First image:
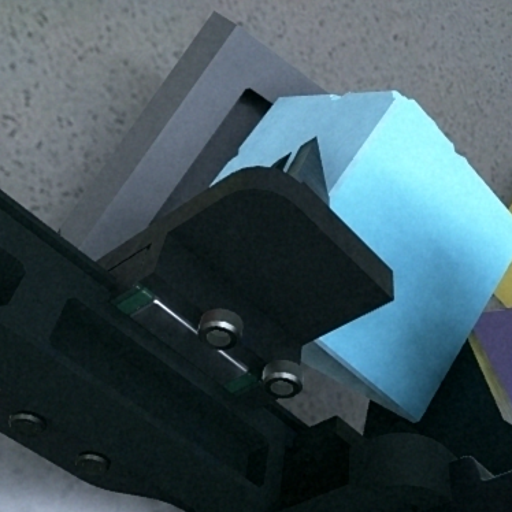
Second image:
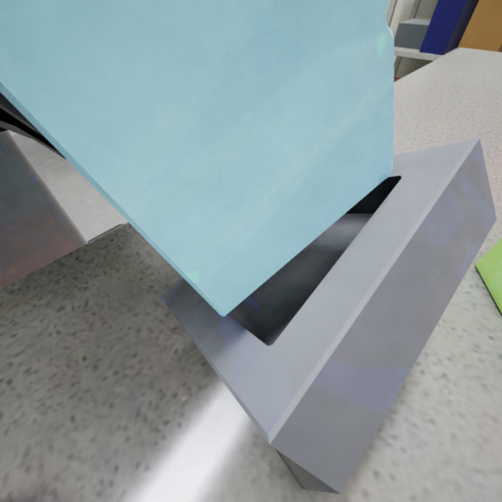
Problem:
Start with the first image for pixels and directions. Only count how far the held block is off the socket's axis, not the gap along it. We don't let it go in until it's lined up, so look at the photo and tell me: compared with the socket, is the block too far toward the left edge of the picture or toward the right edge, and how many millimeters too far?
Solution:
Toward the right edge, 1 mm

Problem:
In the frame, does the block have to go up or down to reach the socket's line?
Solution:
It has to go down in the frame.

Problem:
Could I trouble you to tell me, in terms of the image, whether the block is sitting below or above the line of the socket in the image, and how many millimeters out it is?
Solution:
Above, 2 mm

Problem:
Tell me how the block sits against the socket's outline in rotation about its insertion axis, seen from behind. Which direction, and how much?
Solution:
Clockwise, 11 degrees

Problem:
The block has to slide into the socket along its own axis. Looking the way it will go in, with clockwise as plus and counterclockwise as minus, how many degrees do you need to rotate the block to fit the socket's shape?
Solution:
-11°

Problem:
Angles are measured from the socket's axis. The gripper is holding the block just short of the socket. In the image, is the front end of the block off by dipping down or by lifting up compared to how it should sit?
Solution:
down

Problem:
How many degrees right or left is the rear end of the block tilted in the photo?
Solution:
12° right.

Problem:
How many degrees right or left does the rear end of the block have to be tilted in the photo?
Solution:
12° left.

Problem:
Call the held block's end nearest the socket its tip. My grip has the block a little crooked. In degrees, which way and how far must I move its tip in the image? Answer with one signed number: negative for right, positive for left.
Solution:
-12°
